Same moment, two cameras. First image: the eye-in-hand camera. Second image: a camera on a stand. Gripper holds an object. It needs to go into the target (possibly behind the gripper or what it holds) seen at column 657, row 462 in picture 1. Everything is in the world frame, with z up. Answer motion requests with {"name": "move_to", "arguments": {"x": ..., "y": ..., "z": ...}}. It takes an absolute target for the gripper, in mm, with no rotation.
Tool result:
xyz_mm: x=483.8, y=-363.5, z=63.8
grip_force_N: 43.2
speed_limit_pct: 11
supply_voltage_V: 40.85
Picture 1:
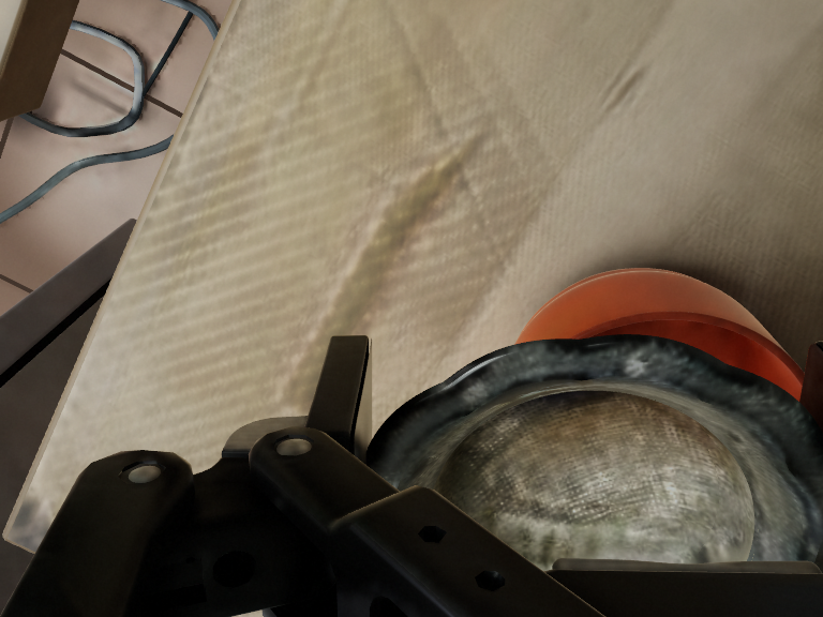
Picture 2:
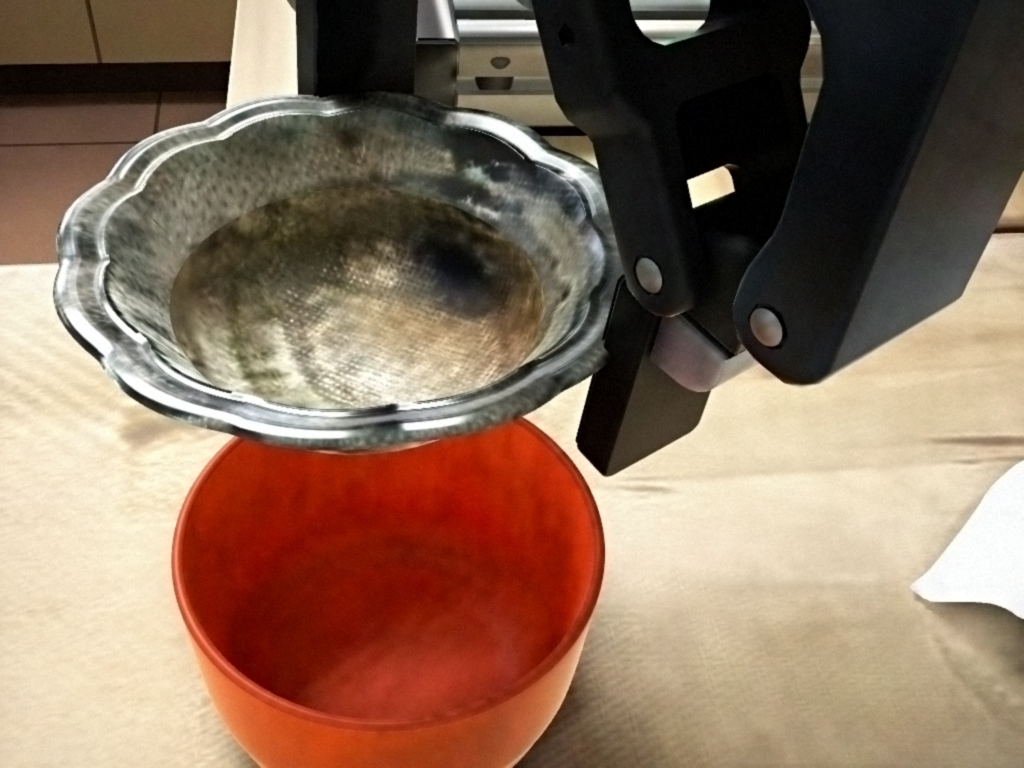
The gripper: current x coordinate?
483.8
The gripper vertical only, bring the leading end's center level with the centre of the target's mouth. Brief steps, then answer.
Now at x=483.8, y=-363.5, z=63.8
Move by x=0.0, y=0.0, z=-19.7
x: 483.8 + 0.0 = 483.8
y: -363.5 + 0.0 = -363.5
z: 63.8 - 19.7 = 44.1
Final answer: {"name": "move_to", "arguments": {"x": 483.8, "y": -363.5, "z": 44.1}}
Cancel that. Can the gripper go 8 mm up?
{"name": "move_to", "arguments": {"x": 483.8, "y": -363.5, "z": 71.8}}
